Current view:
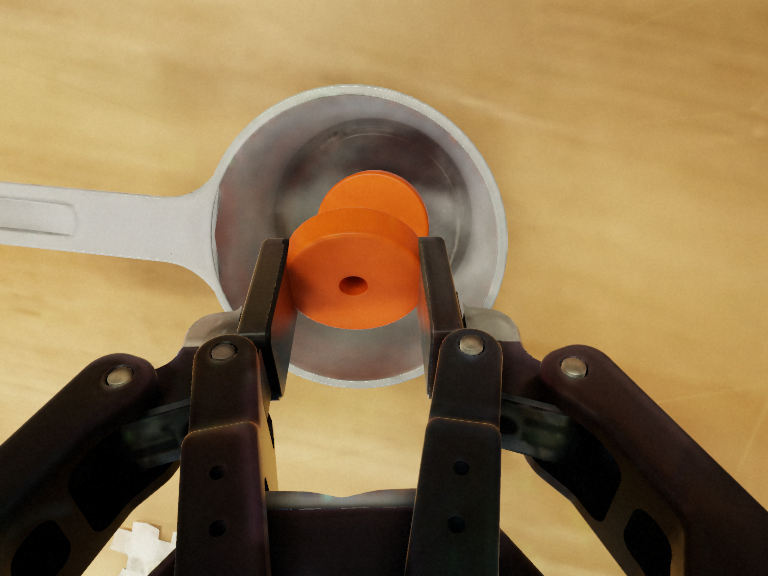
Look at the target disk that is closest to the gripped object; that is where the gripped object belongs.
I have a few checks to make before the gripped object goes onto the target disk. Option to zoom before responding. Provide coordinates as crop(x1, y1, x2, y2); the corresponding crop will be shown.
crop(280, 110, 520, 350)
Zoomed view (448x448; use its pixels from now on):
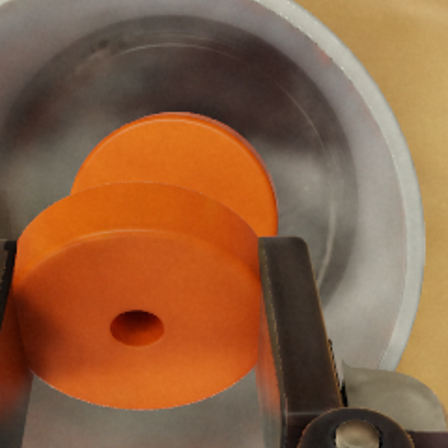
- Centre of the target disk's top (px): (171, 223)
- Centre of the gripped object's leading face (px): (140, 278)
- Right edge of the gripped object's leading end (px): (270, 272)
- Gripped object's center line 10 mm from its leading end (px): (139, 330)
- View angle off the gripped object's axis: 45.4 degrees
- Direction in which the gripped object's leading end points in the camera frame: [-0.02, -0.75, 0.66]
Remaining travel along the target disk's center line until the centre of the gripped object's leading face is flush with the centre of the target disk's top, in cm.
Can't tell exactly when looking along the axis: about 1.90 to 3.80 cm. A look from the side would help.
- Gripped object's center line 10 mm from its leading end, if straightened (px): (130, 293)
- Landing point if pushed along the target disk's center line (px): (168, 237)
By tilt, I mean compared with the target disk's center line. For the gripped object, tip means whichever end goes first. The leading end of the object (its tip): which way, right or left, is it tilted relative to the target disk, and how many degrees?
Left, 5.3°
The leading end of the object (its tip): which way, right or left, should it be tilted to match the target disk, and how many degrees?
Right, 5.3°
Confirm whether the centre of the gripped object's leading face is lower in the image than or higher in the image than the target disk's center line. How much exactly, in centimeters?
0.25 cm lower
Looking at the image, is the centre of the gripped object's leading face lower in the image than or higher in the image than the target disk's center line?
Lower
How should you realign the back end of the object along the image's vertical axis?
Tilt it up
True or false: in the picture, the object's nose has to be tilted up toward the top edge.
False
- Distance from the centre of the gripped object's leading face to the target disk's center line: 0.25 cm
